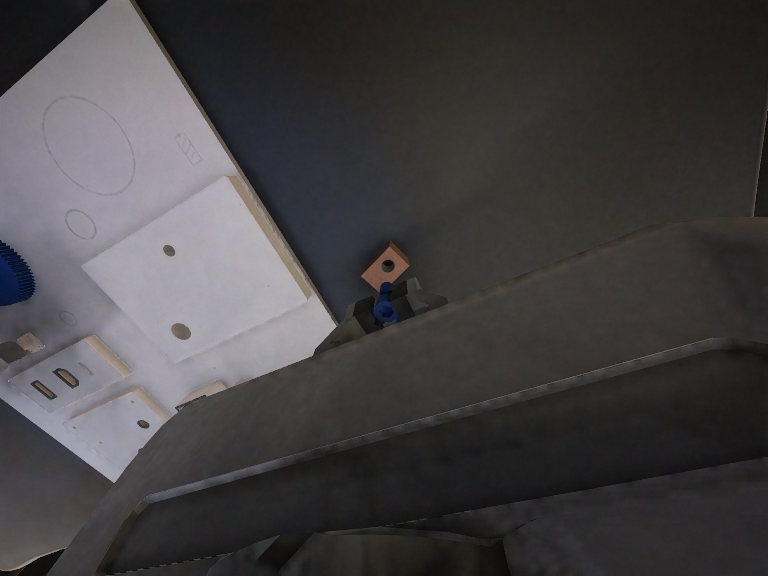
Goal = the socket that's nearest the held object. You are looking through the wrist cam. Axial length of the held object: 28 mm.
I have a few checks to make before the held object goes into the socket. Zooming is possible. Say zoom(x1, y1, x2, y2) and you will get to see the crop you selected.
zoom(330, 230, 430, 330)
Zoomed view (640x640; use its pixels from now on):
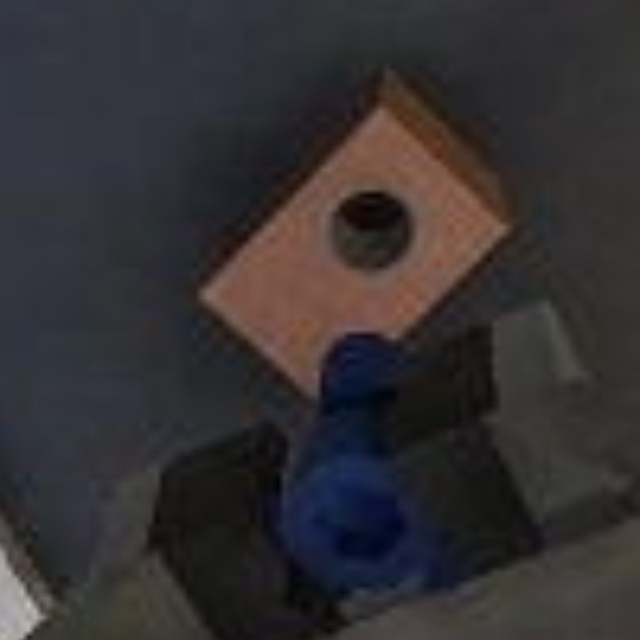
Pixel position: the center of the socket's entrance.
[370, 231]
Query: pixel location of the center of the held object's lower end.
[364, 367]
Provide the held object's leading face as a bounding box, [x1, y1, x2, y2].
[321, 329, 407, 405]
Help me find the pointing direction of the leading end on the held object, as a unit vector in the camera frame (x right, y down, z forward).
[0.04, -0.46, 0.89]
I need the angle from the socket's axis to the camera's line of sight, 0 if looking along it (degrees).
16
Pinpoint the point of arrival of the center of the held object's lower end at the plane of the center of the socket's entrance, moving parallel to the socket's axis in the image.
[369, 258]
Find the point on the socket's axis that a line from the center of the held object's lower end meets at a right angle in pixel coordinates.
[365, 335]
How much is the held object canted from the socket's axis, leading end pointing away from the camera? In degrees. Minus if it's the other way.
-6
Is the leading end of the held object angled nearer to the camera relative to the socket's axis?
Yes
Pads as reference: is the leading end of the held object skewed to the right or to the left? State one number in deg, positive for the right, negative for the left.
0
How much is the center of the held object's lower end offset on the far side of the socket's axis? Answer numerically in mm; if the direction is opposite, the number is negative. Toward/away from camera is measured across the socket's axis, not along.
3.3
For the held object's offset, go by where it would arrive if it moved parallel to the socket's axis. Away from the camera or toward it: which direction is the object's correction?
Toward the camera.
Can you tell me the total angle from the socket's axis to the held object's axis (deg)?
6
